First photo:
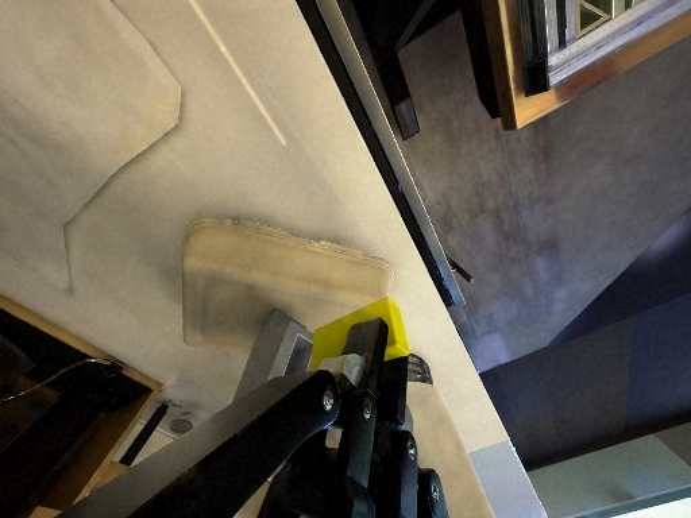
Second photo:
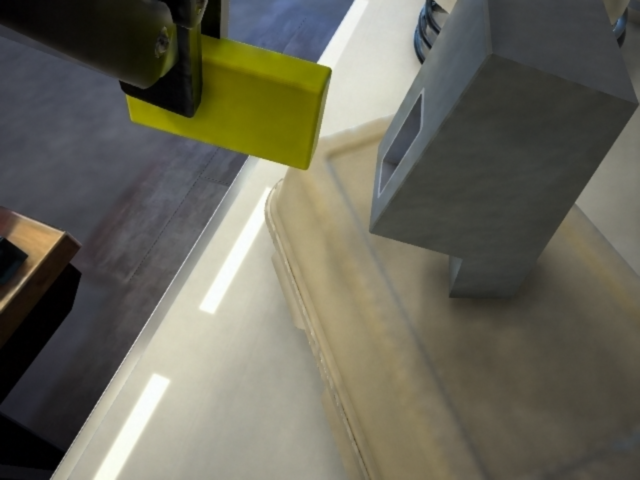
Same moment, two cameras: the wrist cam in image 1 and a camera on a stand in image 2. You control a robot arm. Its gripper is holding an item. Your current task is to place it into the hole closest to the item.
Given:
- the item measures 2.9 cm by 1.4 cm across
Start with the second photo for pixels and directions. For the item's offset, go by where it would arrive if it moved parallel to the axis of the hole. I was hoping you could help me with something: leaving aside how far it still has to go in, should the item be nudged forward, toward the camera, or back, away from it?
back

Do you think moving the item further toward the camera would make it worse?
Yes

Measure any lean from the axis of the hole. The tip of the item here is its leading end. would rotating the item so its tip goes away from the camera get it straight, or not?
yes

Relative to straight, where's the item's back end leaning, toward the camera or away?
It's leaning away from the camera.

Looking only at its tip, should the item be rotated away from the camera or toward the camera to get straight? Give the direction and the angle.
Away from the camera, 9°
